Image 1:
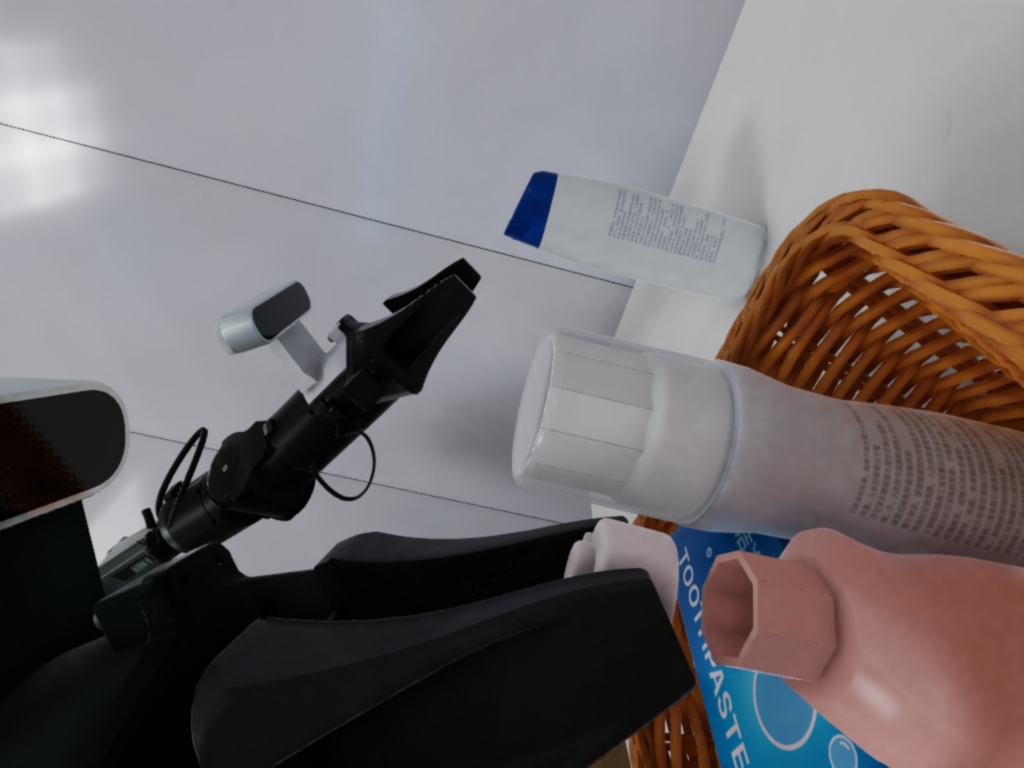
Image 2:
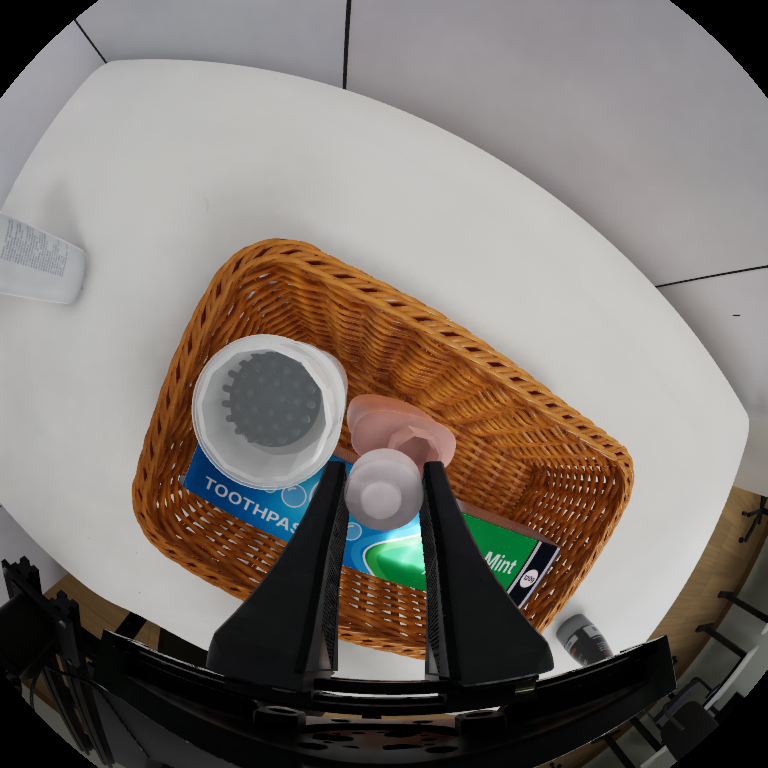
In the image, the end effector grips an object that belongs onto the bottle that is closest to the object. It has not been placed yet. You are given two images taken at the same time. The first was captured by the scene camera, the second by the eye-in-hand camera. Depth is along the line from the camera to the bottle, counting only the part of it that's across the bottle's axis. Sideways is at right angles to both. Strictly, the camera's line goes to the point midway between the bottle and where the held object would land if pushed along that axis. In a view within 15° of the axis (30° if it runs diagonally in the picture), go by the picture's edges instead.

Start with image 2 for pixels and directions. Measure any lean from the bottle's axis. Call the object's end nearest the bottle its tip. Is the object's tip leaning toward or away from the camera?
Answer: It's leaning away from the camera.
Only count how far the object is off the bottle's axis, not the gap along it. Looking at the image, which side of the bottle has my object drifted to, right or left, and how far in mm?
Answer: Left, 14.3 mm
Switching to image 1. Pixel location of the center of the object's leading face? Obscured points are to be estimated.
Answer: (658, 598)
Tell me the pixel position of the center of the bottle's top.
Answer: (727, 607)
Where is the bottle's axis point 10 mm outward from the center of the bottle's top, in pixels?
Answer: (674, 597)
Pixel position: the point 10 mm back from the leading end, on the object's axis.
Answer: (609, 585)
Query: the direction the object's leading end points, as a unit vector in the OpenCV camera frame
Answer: [0.97, 0.25, -0.05]
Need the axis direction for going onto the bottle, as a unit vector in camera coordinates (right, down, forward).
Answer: [0.97, 0.23, 0.10]
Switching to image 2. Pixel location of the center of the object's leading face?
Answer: (384, 481)
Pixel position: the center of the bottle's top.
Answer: (417, 458)
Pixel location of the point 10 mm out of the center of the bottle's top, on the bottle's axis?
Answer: (423, 466)
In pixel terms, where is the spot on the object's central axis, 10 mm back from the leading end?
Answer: (384, 491)
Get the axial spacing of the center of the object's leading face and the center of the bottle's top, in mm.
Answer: 6.6 mm
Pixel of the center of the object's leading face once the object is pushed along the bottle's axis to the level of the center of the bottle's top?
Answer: (382, 475)
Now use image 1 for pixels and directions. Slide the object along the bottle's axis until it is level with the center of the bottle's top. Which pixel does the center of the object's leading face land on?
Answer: (689, 604)
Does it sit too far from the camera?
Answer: Yes.
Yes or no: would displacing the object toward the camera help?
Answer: Yes
